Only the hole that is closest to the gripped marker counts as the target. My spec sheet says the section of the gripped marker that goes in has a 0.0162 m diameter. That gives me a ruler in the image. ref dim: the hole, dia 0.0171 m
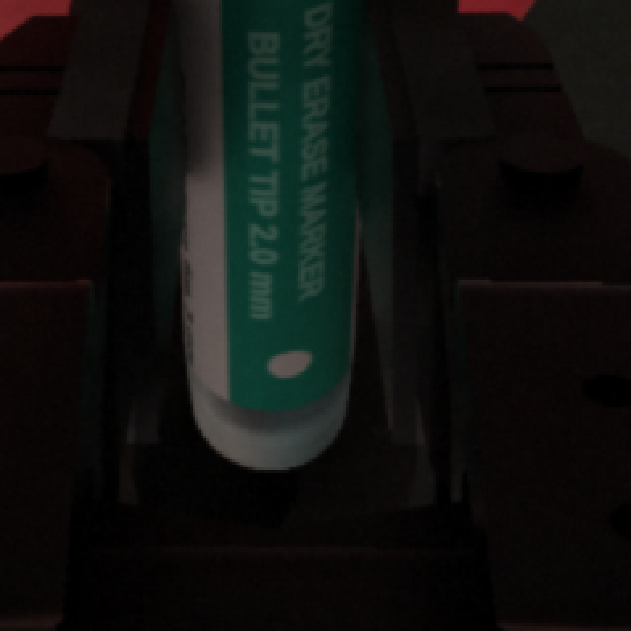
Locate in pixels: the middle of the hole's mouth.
(216, 466)

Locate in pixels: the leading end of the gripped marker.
(269, 407)

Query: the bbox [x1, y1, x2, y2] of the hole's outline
[133, 381, 300, 555]

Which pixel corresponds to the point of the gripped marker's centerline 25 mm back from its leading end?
(269, 250)

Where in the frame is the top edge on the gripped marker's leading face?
(267, 342)

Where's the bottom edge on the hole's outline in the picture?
(217, 555)

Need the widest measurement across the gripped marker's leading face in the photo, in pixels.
153

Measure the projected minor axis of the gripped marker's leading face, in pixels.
133

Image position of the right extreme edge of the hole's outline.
(300, 465)

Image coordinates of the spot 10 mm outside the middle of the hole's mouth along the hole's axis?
(214, 443)

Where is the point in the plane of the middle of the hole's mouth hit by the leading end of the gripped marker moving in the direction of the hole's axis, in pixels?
(268, 424)

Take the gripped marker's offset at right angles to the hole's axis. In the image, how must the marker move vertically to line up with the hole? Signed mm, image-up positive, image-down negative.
-4 mm

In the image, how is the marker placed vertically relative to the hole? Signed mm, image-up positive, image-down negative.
+4 mm

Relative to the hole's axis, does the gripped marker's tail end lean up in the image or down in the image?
up

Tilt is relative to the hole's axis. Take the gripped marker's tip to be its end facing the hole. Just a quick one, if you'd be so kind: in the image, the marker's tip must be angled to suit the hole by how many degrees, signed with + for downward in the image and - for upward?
-20°
